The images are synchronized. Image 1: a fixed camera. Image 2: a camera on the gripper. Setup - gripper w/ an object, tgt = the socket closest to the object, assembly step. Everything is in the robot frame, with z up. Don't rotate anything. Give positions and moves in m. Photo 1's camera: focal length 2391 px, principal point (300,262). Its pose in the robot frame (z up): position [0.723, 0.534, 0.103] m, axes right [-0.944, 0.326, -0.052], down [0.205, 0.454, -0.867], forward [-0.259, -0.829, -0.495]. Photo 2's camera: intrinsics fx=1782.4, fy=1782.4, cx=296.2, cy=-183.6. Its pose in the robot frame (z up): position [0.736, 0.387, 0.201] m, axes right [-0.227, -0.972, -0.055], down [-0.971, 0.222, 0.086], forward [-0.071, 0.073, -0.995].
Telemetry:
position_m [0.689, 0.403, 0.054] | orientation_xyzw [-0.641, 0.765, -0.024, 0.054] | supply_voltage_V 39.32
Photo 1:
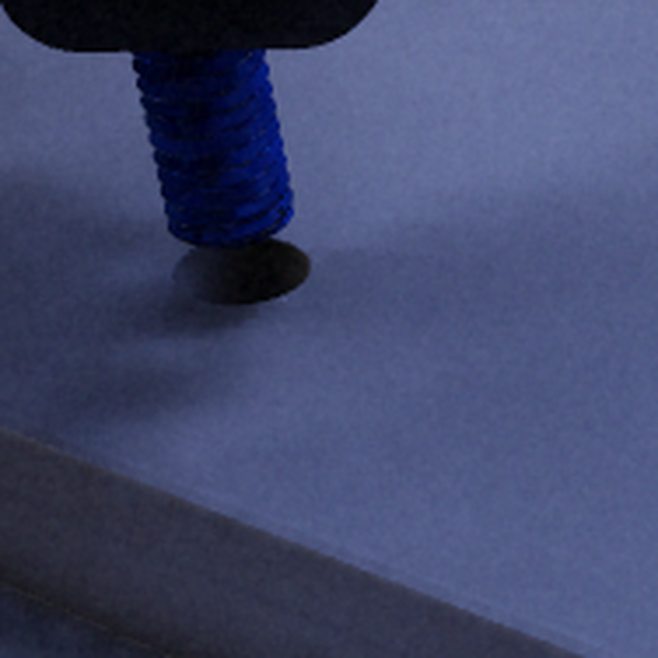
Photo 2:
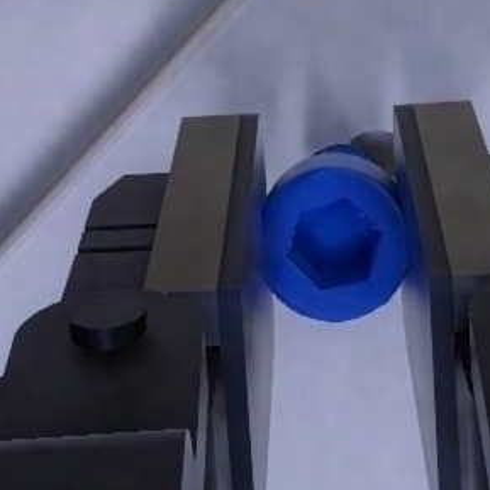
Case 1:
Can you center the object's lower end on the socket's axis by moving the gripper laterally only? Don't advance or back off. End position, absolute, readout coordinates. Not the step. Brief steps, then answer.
Now at [0.689, 0.403, 0.054]
Move by [-0.001, -0.003, 0.000]
x: 0.689 - 0.001 = 0.688
y: 0.403 - 0.003 = 0.400
z: 0.054 + 0.000 = 0.054
Answer: [0.688, 0.400, 0.054]
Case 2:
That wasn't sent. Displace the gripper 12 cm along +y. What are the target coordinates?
[0.689, 0.523, 0.054]
